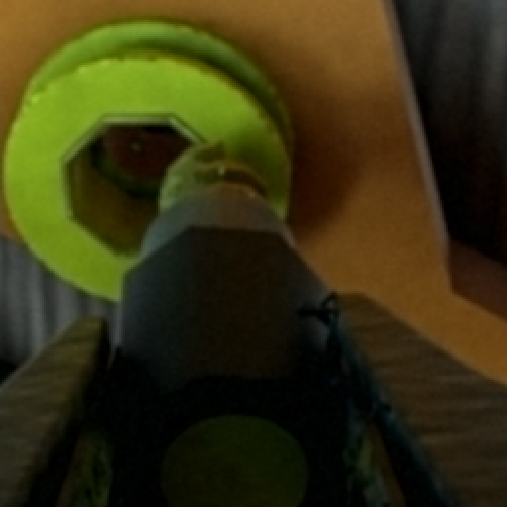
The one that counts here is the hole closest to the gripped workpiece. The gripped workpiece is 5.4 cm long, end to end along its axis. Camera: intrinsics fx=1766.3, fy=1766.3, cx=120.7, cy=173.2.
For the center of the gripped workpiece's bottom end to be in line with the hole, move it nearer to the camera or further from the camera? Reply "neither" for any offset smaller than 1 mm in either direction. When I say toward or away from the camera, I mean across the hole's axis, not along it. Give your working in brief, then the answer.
Leading end at (213, 186), hole at (144, 189)
Gap along the axis ≈ 6.4 mm
Pushed straight in, it lands at (217, 158)
Its miss has a component of 43.9 px nearer to the camera
Scale that way ≈ 7.36 px/mm
Offset = 43.9 / 7.36 = 6.0 mm
So: Further
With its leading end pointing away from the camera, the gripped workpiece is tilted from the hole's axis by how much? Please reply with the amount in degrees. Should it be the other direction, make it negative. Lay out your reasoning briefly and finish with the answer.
If it were straight, the gripped workpiece would be seen about 31° from end-on
It's seen about 28° from end-on
Its rear end leans 31 - 28 = 3° nearer to the camera, so its leading end points further from the camera
So: +3
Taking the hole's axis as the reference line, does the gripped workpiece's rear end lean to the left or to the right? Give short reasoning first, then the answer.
Leading end at (213, 186)
50 mm back along its center line: (231, 452)
If it were straight, that would be at (168, 470)
The difference has a component of 58.7 px to the right
At about 11.35 px/mm, that's 58.7 / 11.35 = 5.2 mm
Its rear end leans asin(5.2 / 50) = 6° that way, so its leading end points to the left
So: Right
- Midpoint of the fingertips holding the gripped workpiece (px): (225, 365)
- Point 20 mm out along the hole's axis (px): (123, 282)
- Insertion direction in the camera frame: [0.12, -0.50, 0.86]
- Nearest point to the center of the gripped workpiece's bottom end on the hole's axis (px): (138, 217)
